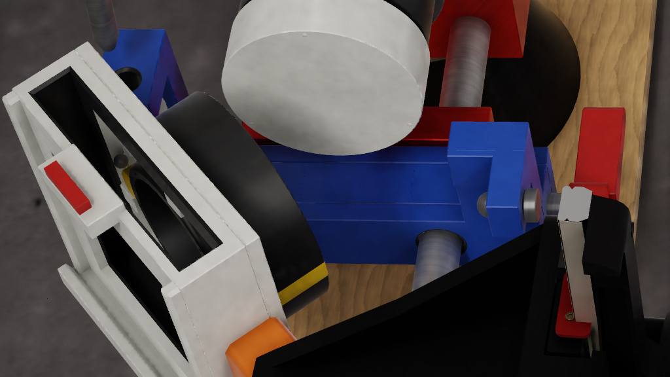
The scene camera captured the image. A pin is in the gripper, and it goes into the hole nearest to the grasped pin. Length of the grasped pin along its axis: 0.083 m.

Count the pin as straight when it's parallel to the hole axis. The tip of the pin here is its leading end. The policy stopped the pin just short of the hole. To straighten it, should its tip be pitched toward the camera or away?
Its tip should be pitched toward the camera.
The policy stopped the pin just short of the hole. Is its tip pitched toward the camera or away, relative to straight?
Its tip is pitched away from the camera.
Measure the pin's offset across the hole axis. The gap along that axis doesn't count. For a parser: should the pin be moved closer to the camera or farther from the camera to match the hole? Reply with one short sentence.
It should be moved closer to the camera.
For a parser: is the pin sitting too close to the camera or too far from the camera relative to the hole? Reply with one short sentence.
It is too far from the camera.
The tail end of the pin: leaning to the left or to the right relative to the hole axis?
right
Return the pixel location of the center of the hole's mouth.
[125, 80]
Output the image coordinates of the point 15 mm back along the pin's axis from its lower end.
[100, 10]
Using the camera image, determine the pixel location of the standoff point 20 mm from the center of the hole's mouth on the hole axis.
[107, 33]
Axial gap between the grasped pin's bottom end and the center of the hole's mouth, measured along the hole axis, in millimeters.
11.9 mm
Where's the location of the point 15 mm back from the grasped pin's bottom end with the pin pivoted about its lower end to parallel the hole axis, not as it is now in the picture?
[94, 10]
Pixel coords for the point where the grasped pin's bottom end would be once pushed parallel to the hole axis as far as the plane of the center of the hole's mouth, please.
[119, 74]
